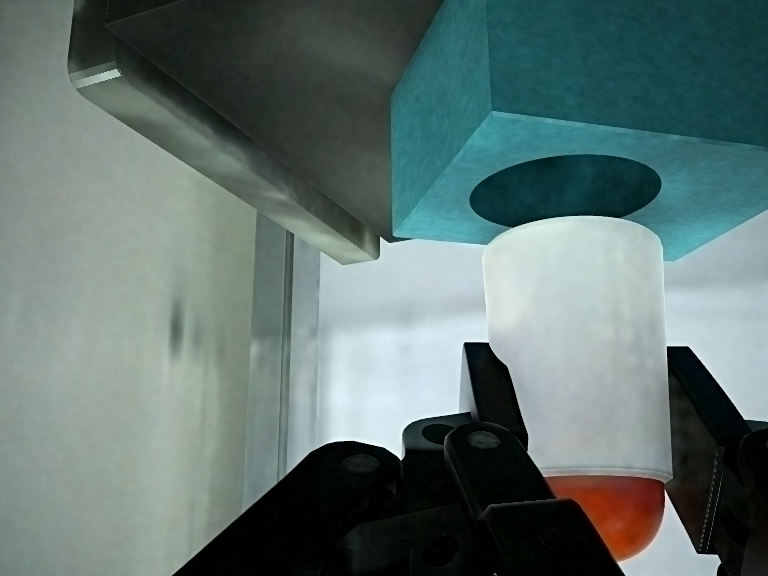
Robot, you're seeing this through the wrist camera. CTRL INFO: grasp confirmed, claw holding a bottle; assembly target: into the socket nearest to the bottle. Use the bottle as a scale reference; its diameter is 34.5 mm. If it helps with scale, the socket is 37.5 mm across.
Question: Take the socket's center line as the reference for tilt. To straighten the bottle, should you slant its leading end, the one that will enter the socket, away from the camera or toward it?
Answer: toward
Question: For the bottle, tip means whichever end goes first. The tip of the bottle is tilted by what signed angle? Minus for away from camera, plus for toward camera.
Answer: -2.0°
